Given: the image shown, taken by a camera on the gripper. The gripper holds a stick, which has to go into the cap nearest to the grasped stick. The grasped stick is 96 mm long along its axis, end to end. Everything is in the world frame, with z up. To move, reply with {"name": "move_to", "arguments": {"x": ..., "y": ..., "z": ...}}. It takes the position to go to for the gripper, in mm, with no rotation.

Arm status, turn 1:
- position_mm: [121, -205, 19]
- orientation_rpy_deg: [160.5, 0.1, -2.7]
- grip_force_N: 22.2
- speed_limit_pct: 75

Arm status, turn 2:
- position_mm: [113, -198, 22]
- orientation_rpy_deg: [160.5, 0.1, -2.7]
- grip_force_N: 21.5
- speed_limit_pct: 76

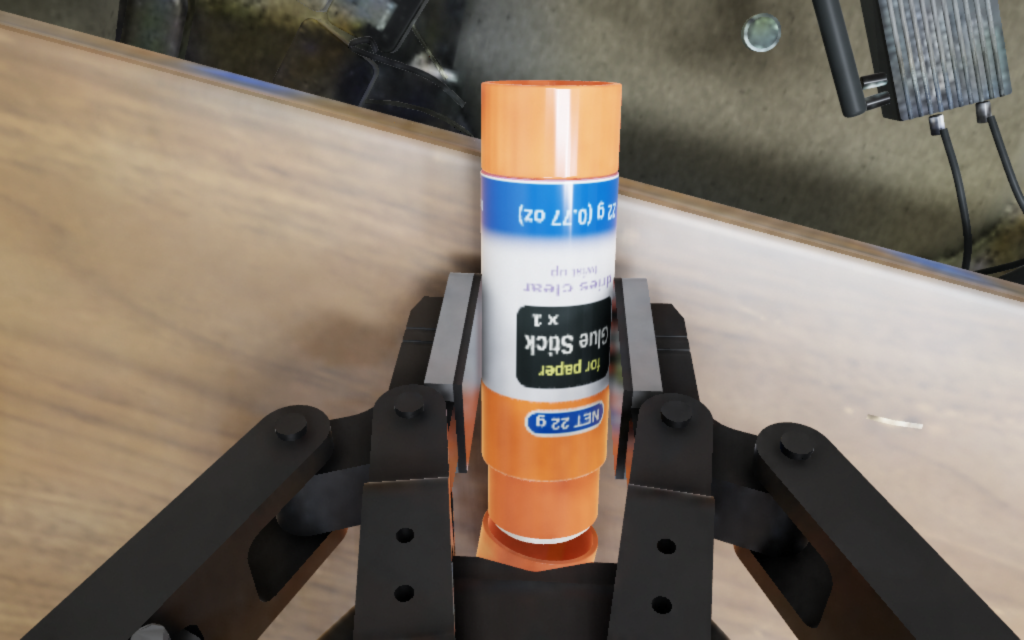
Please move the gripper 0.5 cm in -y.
{"name": "move_to", "arguments": {"x": 113, "y": -203, "z": 22}}
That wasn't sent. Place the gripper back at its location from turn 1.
{"name": "move_to", "arguments": {"x": 121, "y": -205, "z": 19}}
